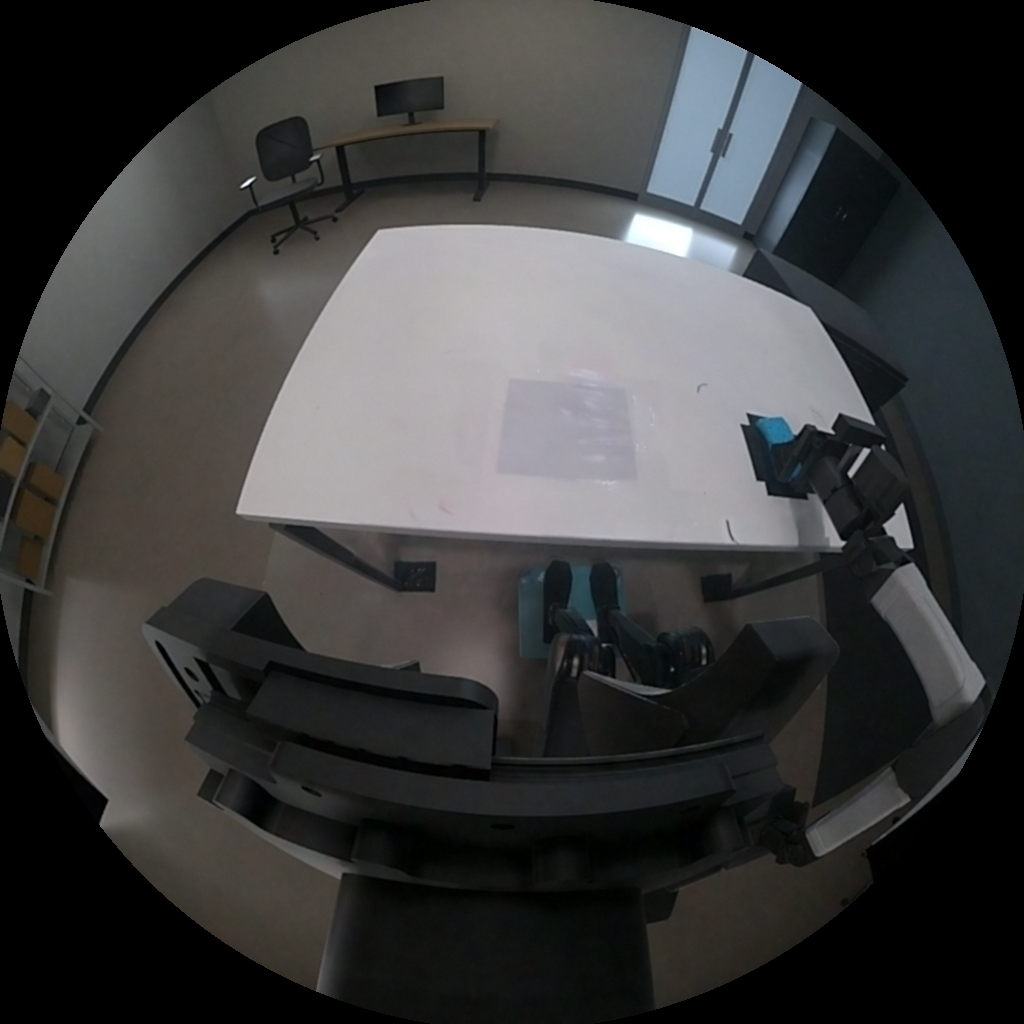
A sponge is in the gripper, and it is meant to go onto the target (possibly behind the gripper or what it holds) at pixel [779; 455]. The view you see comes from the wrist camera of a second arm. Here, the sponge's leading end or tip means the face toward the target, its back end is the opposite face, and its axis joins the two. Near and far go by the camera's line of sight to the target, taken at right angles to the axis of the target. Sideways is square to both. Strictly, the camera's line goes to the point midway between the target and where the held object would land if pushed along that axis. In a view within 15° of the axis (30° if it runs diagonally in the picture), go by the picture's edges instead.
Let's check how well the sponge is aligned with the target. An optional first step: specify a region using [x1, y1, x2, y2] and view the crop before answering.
[730, 380, 890, 540]
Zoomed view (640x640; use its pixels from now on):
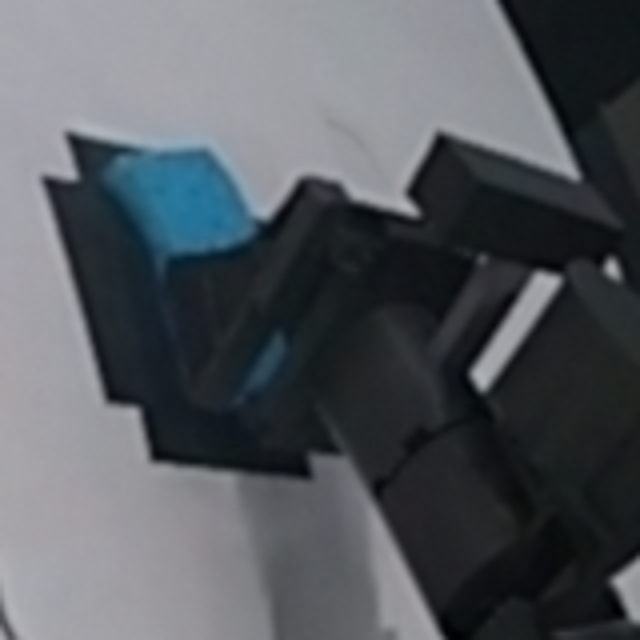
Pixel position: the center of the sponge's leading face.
(199, 283)
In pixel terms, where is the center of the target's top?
(199, 302)
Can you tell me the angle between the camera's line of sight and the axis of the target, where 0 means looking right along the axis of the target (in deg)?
54°
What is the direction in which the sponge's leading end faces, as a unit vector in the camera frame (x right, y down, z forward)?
[-0.06, 0.36, 0.93]
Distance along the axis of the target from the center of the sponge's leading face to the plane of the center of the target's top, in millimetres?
2 mm
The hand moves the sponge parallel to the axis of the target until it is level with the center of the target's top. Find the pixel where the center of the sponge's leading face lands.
(197, 285)
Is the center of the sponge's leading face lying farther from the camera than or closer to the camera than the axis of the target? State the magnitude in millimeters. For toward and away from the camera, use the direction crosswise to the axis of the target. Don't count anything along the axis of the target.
Hard to tell from this view: probably between 3 mm farther and 16 mm farther. A closer look or another angle would help.
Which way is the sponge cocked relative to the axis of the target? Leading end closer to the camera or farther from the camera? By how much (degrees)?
0°
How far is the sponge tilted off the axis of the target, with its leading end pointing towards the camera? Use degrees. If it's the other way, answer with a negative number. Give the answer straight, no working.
0
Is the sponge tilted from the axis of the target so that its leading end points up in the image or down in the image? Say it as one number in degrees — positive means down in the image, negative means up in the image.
0
